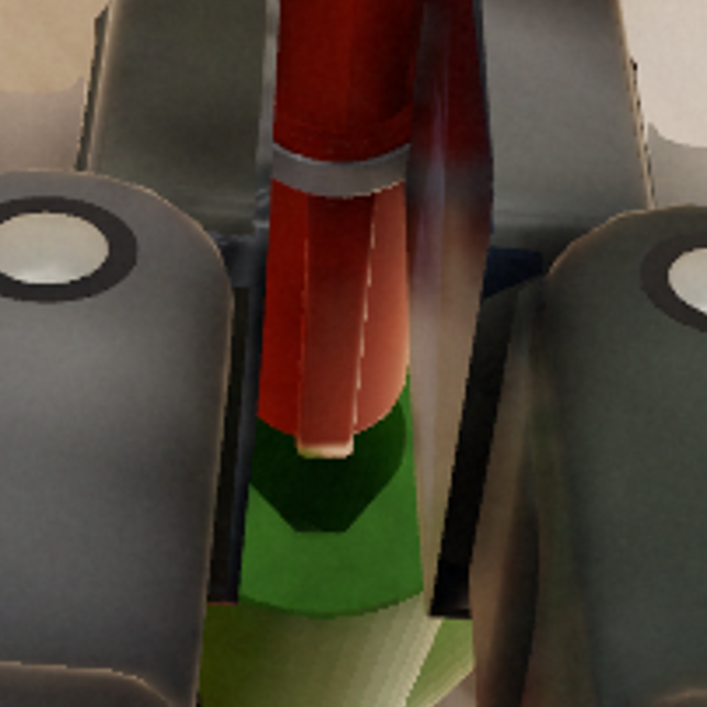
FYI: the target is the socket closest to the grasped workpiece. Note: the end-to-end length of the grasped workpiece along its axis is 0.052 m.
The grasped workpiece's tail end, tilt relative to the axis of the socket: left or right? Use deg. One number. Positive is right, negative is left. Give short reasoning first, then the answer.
Leading end at (320, 374)
30 mm back along its center line: (337, 120)
If it were straight, that would be at (384, 121)
The difference has a component of 45.1 px left
At about 18.54 px/mm, that's 45.1 / 18.54 = 2.4 mm
Its tail end leans asin(2.4 / 30) = 5° that way, so its leading end points right
=> -5
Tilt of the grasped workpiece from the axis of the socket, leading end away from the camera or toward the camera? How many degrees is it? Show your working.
If it were straight, the grasped workpiece would be seen about 28° from end-on
It's seen about 27° from end-on
Its tail end leans 28 - 27 = 1° toward the camera, so its leading end points away from the camera
=> Away, 1°
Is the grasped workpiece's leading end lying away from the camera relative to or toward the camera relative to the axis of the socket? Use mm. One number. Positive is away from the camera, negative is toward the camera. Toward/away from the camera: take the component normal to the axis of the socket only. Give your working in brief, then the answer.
Leading end at (320, 374), socket at (316, 438)
Gap along the axis ≈ 18.5 mm
Pushed straight in, it lands at (291, 491)
Its miss has a component of 56.9 px toward the camera
Scale that way ≈ 12.32 px/mm
Offset = 56.9 / 12.32 = 4.6 mm
=> -4.6
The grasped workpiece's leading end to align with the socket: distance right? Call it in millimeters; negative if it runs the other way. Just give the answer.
0.8
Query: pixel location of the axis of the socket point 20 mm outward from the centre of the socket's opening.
(350, 307)
